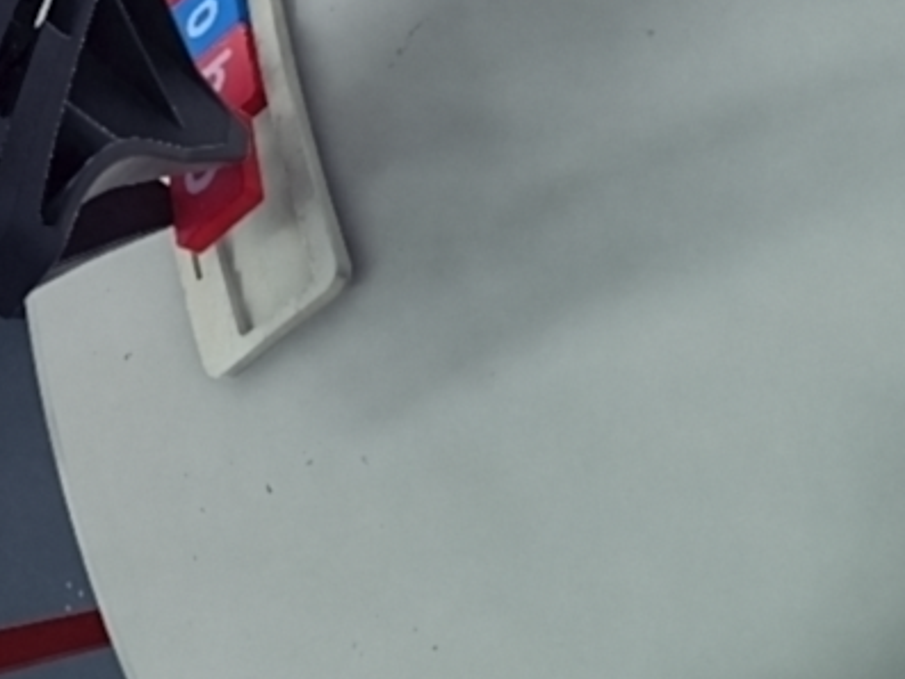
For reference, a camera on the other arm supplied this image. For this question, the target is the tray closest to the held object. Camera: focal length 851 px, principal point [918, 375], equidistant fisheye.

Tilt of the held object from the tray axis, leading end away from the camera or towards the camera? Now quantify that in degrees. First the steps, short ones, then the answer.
Leading end at [223, 185]
10 mm back along its center line: [201, 174]
If it were straight, that would be at [201, 176]
The difference has a component of 1.3 px away from the camera
At about 2.03 px/mm, that's 1.3 / 2.03 = 0.6 mm
Its rear end leans asin(0.6 / 10) = 3° that way, so its leading end points towards the camera
Answer: Towards, 3°
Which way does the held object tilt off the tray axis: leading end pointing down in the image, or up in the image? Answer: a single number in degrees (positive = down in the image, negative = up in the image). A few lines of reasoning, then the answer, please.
Leading end at [223, 185]
10 mm back along its center line: [201, 174]
If it were straight, that would be at [201, 176]
The difference has a component of 1.7 px up in the image
At about 3.59 px/mm, that's 1.7 / 3.59 = 0.5 mm
Its rear end leans asin(0.5 / 10) = 3° that way, so its leading end points down in the image
Answer: 3
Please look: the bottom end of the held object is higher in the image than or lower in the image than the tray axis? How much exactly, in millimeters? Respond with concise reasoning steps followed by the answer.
Leading end at [223, 185], tray at [249, 210]
Gap along the axis ≈ 12.1 mm
Pushed straight in, it lands at [249, 194]
Its miss has a component of 15.1 px up in the image
Scale that way ≈ 3.36 px/mm
Offset = 15.1 / 3.36 = 4.5 mm
Answer: Higher, 4.5 mm
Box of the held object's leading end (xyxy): [186, 113, 266, 258]
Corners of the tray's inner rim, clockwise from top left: [195, 152], [265, 90], [316, 279], [240, 340]
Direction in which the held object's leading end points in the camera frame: [0.02, 0.12, 0.99]
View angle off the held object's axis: 52°
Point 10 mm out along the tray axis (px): [228, 203]
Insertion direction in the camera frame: [-0.02, 0.06, 1.00]
